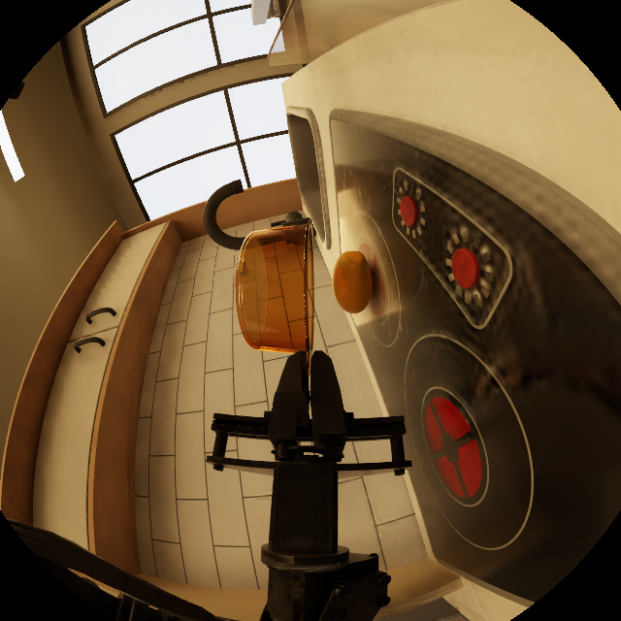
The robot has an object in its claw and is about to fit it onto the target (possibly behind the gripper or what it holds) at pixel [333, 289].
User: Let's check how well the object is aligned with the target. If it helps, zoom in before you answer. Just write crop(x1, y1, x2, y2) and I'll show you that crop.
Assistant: crop(180, 220, 410, 450)
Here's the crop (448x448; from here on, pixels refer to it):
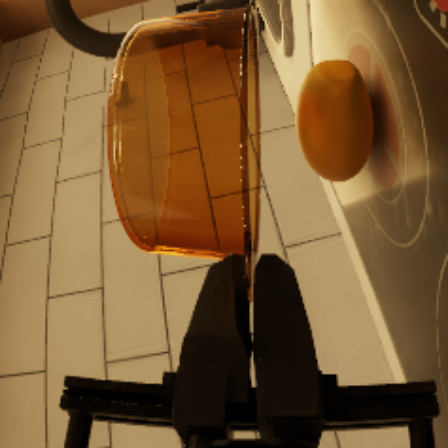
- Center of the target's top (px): (299, 134)
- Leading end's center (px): (255, 134)
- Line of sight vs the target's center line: 82°
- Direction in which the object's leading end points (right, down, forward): [1.00, -0.01, -0.05]
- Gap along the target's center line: 14.2 mm
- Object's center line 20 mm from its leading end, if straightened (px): (196, 148)
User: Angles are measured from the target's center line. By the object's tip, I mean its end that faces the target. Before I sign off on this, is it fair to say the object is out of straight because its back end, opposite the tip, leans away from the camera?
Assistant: Yes
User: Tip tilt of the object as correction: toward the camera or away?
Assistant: As correction, the tip should be tilted 6° away from the camera.
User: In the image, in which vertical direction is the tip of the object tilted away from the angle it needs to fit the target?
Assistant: Down
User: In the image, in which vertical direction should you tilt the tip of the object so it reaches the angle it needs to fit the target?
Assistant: Up
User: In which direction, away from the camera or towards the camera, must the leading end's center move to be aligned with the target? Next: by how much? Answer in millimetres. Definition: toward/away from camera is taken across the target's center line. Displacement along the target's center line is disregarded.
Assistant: Unclear from this view: somewhere between 6.0 mm towards and 12.0 mm away. I'd look again from closer, or from another side.
